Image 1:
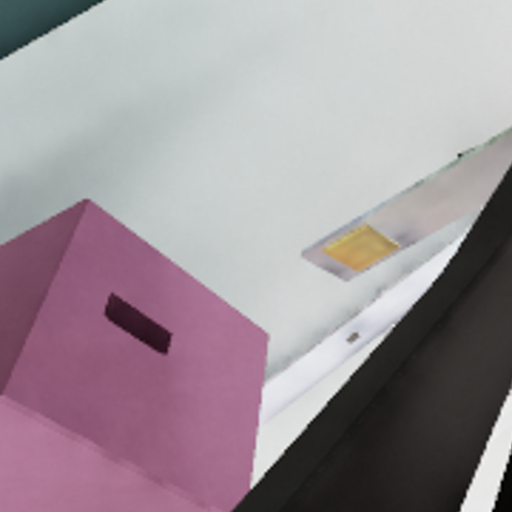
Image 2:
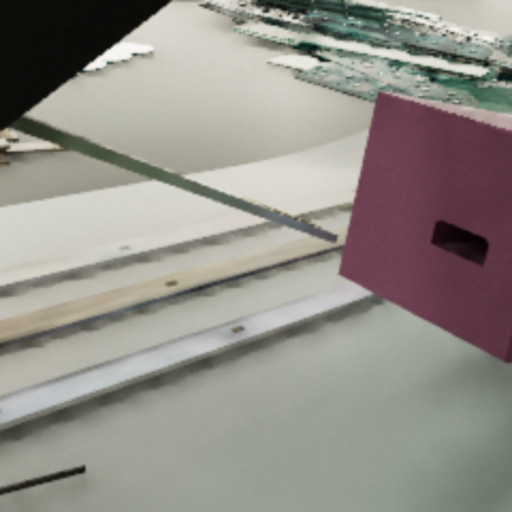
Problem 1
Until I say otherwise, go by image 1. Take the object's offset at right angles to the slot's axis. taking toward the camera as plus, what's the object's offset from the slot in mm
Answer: -5 mm
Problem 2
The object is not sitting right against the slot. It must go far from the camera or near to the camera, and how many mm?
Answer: Near to the camera, by 5 mm.
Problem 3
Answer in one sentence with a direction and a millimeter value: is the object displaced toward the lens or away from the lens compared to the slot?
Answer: It is displaced 5 mm away from the lens.
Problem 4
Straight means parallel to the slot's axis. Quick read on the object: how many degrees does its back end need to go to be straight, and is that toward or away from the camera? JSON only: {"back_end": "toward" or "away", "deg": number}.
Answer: {"back_end": "away", "deg": 21}
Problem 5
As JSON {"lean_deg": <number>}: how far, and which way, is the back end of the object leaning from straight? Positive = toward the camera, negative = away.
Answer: {"lean_deg": 21}
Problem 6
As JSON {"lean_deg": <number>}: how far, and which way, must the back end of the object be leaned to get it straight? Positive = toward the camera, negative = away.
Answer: {"lean_deg": -21}
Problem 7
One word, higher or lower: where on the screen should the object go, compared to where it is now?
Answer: higher
